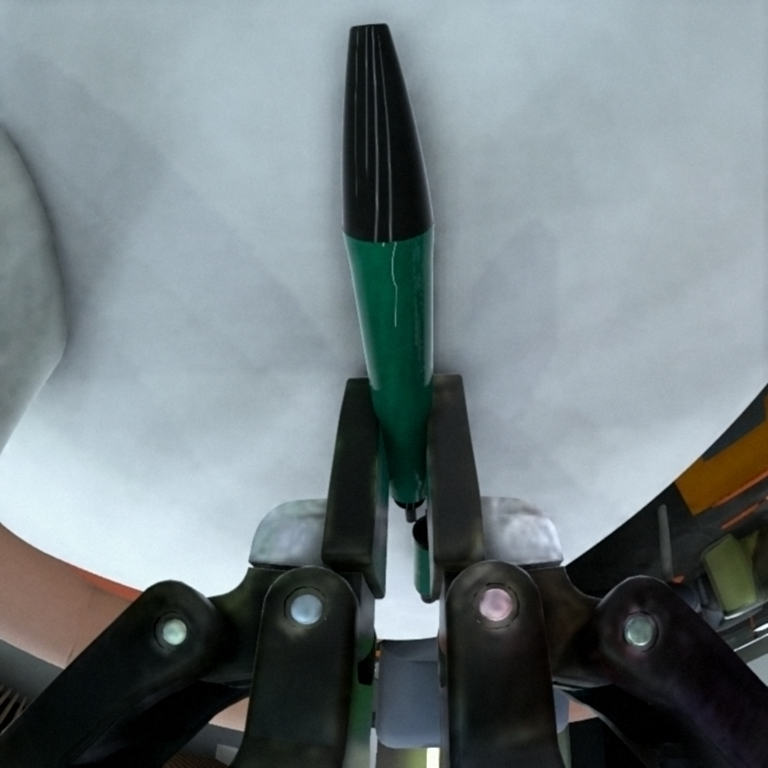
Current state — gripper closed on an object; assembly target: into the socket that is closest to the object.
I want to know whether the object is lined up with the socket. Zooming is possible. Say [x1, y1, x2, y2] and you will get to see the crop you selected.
[330, 420, 480, 570]
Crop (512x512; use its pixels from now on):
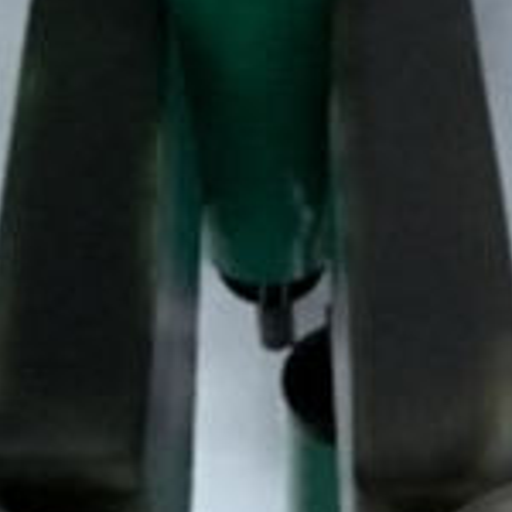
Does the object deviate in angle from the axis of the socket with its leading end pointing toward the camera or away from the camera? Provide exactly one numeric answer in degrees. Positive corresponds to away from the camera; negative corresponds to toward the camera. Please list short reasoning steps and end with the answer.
If it were straight, the object would be seen about 32° from end-on
It's seen about 22° from end-on
Its back end leans 32 - 22 = 10° toward the camera, so its leading end points away from the camera
So: 10
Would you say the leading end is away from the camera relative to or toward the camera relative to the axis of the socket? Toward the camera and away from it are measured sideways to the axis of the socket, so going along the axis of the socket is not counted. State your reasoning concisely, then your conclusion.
Leading end at (276,335), socket at (348,377)
Gap along the axis ≈ 2.6 mm
Pushed straight in, it lands at (277,350)
Its miss has a component of 27.9 px away from the camera
Scale that way ≈ 10.1 px/mm
Offset = 27.9 / 10.1 = 2.8 mm
So: Away
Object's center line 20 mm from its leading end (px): (269,229)
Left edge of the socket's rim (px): (296,378)
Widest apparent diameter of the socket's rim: 103 px
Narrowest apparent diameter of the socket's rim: 87 px
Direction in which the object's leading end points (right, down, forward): [0.08, 0.66, 0.75]
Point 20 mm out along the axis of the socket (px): (352,240)
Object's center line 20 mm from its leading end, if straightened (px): (269,189)
